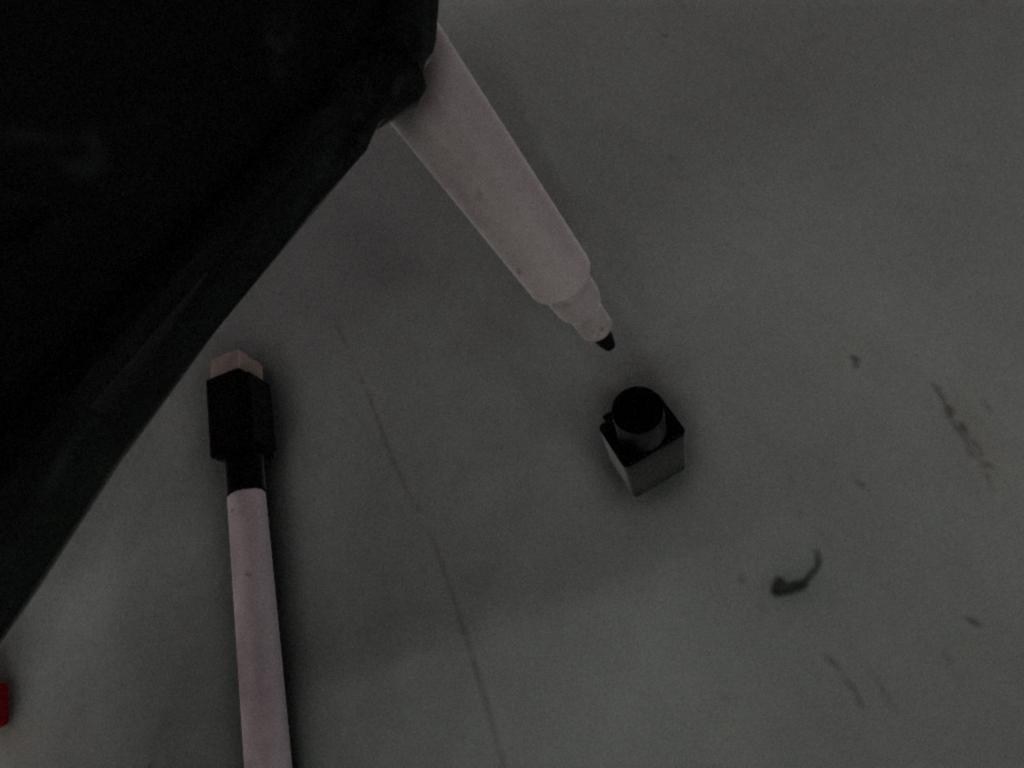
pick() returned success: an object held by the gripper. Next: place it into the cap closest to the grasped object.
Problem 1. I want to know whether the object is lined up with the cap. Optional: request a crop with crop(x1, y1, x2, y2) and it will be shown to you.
crop(500, 210, 770, 480)
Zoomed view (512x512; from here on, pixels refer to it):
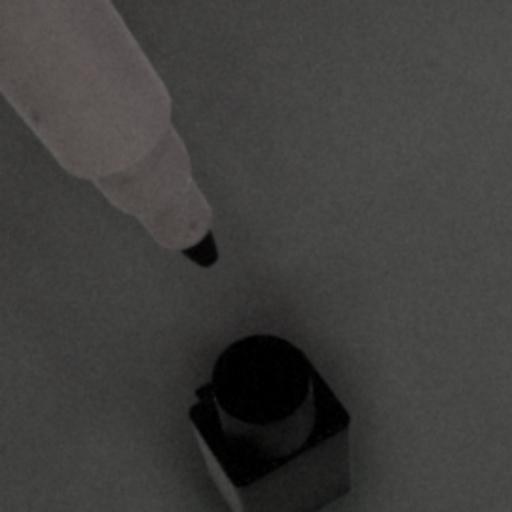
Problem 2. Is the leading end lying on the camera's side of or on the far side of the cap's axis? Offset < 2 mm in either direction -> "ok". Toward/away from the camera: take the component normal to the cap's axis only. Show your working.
Leading end at (208, 259), cap at (260, 378)
Gap along the axis ≈ 18.0 mm
Pushed straight in, it lands at (230, 346)
Its miss has a component of 37.2 px away from the camera
Scale that way ≈ 9.64 px/mm
Offset = 37.2 / 9.64 = 3.9 mm
Final answer: far side
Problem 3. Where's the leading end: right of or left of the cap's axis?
left
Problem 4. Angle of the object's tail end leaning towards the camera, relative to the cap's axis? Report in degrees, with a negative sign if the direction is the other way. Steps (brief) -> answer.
Leading end at (208, 259)
20 mm back along its center line: (101, 111)
If it were straight, that would be at (174, 121)
The difference has a component of 35.0 px away from the camera
At about 11.9 px/mm, that's 35.0 / 11.9 = 2.9 mm
Its tail end leans asin(2.9 / 20) = 8° that way, so its leading end points towards the camera
Final answer: -8
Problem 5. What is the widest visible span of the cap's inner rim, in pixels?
80 px
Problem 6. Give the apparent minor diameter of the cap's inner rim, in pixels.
72 px
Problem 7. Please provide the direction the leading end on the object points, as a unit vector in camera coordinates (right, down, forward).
[0.49, 0.47, 0.73]
